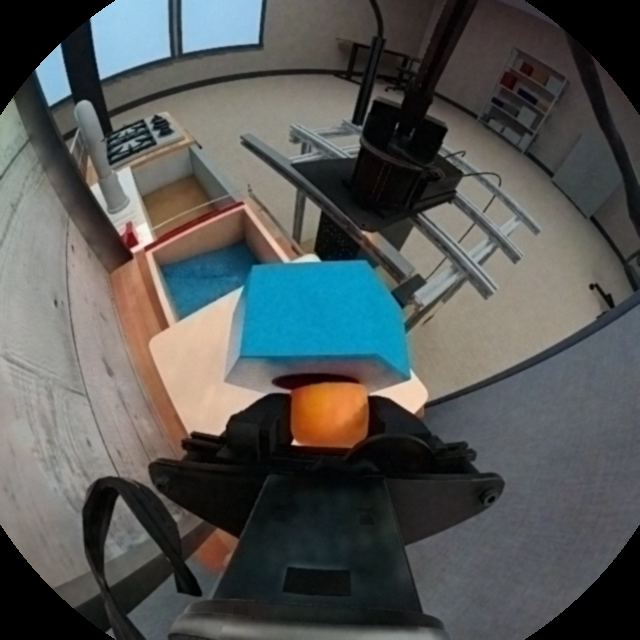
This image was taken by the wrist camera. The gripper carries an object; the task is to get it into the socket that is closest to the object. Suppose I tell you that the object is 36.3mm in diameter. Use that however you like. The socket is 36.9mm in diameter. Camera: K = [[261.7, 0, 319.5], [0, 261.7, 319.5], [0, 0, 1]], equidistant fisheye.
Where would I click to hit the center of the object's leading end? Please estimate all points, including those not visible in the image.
(327, 388)
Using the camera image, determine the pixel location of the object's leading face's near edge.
(328, 379)
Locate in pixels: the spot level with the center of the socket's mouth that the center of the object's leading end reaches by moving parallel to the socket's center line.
(327, 384)
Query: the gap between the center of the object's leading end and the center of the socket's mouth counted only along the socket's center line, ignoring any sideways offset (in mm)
2 mm
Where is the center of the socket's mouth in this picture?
(315, 384)
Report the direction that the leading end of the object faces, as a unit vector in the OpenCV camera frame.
[-0.06, -0.89, 0.44]
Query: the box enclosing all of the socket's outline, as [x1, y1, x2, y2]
[275, 374, 354, 391]
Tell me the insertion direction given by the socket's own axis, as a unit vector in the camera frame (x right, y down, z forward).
[0.00, -0.89, 0.45]
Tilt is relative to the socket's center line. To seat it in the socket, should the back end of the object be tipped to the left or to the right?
left
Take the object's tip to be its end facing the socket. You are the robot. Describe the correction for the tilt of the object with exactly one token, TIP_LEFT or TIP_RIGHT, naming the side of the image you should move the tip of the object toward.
TIP_RIGHT
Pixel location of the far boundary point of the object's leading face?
(327, 394)
